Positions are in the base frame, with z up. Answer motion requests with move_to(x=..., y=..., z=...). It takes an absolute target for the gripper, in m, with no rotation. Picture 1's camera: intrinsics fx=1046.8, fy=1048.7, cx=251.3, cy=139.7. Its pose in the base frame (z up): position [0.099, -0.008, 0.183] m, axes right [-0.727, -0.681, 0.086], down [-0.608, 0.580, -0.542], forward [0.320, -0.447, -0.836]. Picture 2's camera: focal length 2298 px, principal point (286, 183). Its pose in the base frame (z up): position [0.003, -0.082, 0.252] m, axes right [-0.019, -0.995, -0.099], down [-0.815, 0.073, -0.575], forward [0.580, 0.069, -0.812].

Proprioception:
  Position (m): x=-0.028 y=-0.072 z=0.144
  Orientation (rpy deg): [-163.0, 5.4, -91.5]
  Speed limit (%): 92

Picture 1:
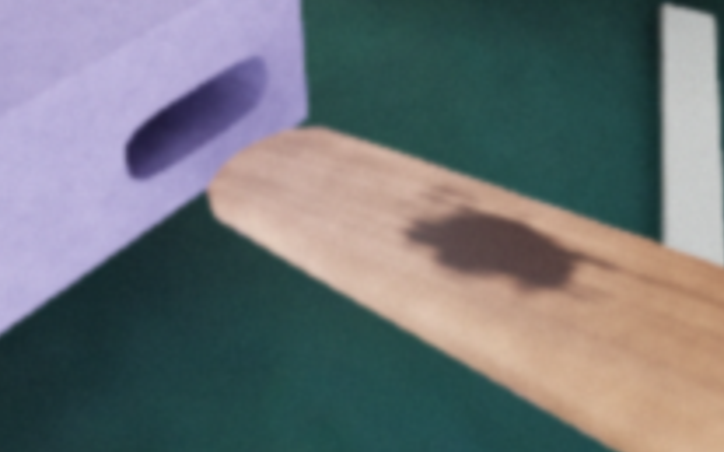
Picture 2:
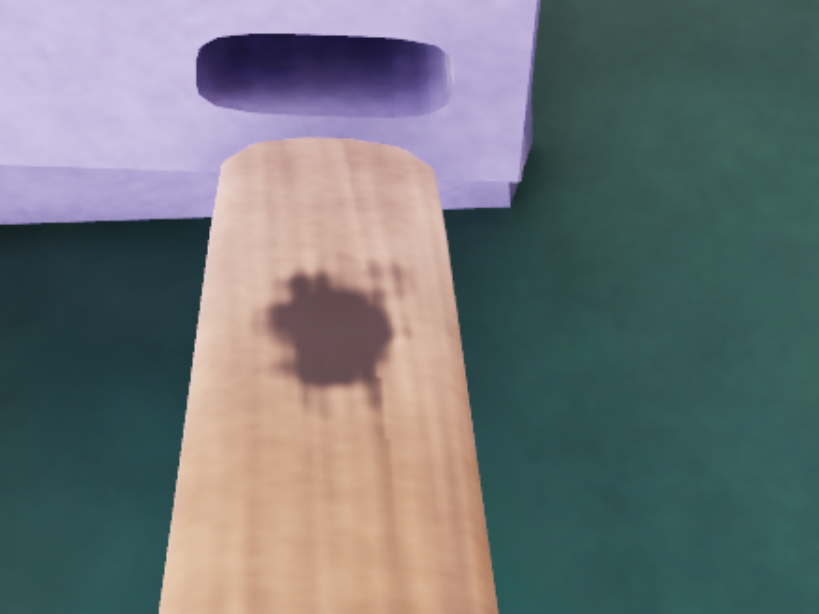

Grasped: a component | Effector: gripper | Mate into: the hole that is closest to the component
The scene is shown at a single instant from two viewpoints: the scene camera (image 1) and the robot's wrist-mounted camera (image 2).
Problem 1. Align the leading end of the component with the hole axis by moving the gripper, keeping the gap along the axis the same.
move_to(x=-0.027, y=-0.072, z=0.148)
